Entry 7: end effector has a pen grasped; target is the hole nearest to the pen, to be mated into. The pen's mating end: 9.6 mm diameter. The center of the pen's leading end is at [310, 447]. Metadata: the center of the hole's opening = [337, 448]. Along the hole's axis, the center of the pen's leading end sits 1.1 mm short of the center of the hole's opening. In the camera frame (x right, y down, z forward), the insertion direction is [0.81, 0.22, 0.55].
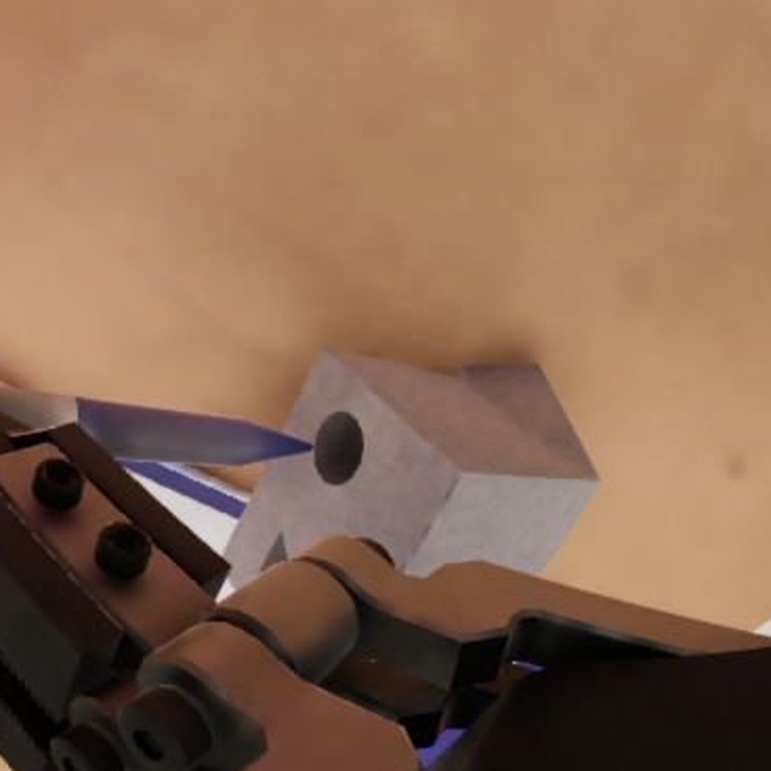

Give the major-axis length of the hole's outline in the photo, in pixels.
74 px
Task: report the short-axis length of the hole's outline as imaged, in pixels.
49 px
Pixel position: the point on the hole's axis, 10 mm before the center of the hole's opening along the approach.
[295, 443]
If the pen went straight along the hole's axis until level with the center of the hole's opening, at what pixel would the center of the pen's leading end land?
[314, 448]
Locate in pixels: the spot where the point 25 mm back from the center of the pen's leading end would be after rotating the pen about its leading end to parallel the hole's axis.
[199, 432]
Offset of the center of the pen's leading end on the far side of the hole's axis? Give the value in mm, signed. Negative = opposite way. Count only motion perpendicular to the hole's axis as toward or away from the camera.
6.8
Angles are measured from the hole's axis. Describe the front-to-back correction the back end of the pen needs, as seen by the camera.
Leaning toward the camera
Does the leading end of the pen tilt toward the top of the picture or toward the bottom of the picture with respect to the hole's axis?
Up
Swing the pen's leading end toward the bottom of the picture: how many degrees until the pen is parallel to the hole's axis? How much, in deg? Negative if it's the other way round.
3
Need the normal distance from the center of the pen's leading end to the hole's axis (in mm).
6.8 mm
